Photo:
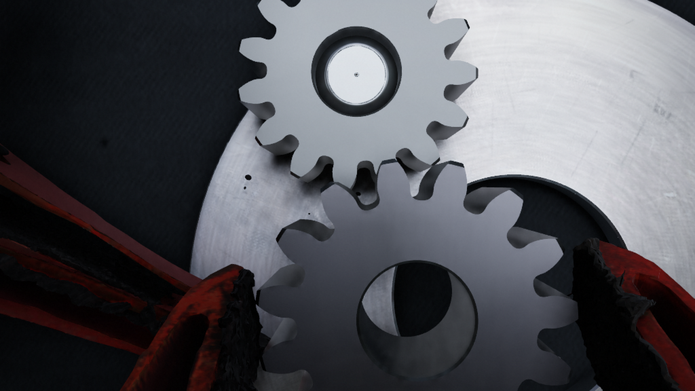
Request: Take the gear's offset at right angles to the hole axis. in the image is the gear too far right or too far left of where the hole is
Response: too far left

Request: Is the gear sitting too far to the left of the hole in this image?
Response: Yes

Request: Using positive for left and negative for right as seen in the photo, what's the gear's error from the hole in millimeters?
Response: +24.9 mm

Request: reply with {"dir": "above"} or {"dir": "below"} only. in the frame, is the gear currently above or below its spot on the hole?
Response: {"dir": "above"}

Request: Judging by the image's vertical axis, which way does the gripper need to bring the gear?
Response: Down
